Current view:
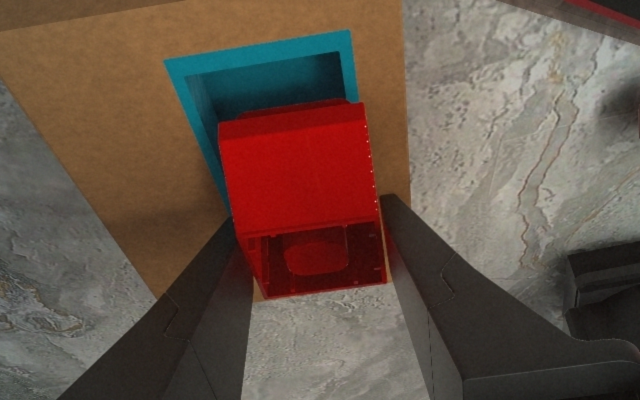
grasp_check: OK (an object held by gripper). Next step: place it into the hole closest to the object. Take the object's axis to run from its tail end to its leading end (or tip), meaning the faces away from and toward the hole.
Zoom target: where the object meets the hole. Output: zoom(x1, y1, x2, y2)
zoom(110, 0, 490, 380)
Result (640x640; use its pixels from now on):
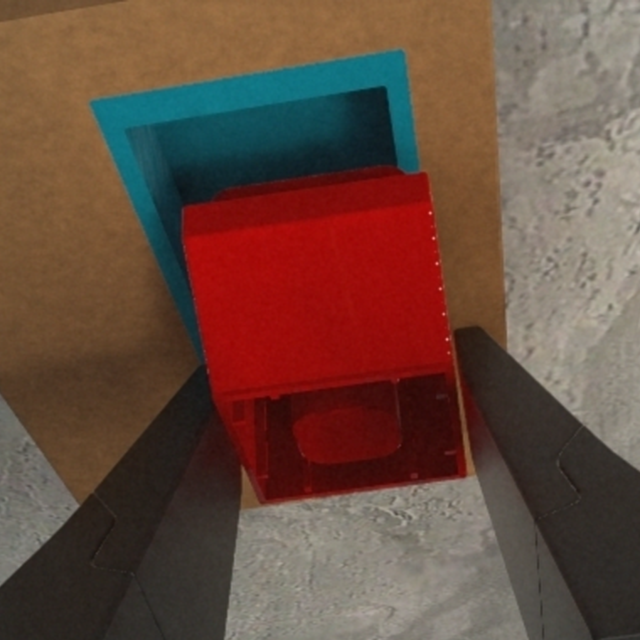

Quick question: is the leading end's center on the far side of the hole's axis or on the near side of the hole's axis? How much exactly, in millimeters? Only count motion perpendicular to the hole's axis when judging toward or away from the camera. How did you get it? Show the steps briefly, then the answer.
Leading end at [336, 302], hole at [297, 264]
Gap along the axis ≈ 1.2 mm
Pushed straight in, it lands at [336, 295]
Its miss has a component of 34.1 px to the far side
Scale that way ≈ 4.07 px/mm
Offset = 34.1 / 4.07 = 8.4 mm
Answer: 8.4 mm to the far side

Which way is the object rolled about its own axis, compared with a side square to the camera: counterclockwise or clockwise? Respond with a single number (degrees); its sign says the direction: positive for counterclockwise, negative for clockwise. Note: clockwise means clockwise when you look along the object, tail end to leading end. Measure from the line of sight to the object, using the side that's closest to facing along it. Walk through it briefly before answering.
Across its leading end, its midline runs from [249, 314] to [424, 289]
Square to the camera, that would run from [248, 309] to [425, 294]
So it's rolled about 5° counterclockwise
Answer: 5

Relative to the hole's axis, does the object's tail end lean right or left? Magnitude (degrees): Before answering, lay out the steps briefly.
Leading end at [336, 302]
20 mm back along its center line: [346, 416]
If it were straight, that would be at [349, 415]
The difference has a component of 2.9 px left
At about 7.07 px/mm, that's 2.9 / 7.07 = 0.4 mm
Its tail end leans asin(0.4 / 20) = 1° that way, so its leading end points right
Answer: 1° left

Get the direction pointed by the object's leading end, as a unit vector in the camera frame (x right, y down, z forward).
[-0.08, -0.83, 0.56]

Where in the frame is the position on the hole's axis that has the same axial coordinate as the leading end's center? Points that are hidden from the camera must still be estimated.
[298, 271]
